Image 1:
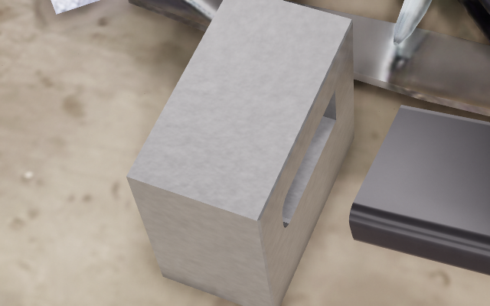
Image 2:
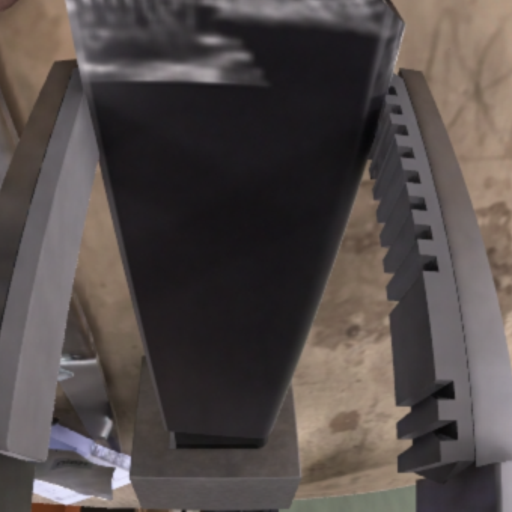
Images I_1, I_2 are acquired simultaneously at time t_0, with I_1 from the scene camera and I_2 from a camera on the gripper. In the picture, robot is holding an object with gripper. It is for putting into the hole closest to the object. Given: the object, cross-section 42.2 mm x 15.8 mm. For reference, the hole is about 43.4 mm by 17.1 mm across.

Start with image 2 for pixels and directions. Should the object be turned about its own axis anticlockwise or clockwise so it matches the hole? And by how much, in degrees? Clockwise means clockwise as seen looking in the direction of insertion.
4° anticlockwise
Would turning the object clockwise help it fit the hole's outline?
No.
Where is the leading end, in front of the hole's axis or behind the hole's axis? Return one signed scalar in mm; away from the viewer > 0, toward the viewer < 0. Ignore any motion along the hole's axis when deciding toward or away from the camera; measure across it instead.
-5.0
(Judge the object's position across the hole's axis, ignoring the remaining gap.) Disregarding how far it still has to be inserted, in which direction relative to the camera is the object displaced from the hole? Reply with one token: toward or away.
toward
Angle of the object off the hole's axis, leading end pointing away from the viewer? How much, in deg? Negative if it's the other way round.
+11
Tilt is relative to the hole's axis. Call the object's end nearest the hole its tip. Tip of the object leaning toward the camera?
No
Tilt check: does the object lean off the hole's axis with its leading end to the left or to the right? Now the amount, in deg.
1° left
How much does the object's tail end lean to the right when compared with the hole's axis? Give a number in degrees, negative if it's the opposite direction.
+1
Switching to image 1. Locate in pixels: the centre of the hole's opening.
(310, 161)
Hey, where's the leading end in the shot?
(378, 175)
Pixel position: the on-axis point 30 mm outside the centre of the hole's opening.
(405, 191)
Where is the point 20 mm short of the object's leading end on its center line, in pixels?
(444, 190)
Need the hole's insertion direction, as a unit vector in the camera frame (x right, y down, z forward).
[-0.91, -0.29, 0.28]
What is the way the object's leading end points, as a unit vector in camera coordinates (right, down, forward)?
[-0.87, -0.20, 0.44]
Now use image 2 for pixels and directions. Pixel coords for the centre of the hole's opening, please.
(219, 431)
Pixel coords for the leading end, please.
(220, 416)
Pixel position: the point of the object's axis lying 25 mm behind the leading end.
(221, 393)
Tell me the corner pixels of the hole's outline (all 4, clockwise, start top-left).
(171, 415), (267, 414), (269, 448), (169, 448)
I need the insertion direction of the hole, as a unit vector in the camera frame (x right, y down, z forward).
[0.04, 0.65, 0.76]
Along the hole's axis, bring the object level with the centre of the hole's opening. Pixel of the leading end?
(219, 441)
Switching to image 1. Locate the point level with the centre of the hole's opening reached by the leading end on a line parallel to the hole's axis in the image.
(309, 153)
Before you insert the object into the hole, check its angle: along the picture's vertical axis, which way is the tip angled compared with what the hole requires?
Down
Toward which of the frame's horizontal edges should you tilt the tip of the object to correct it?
Toward the top edge
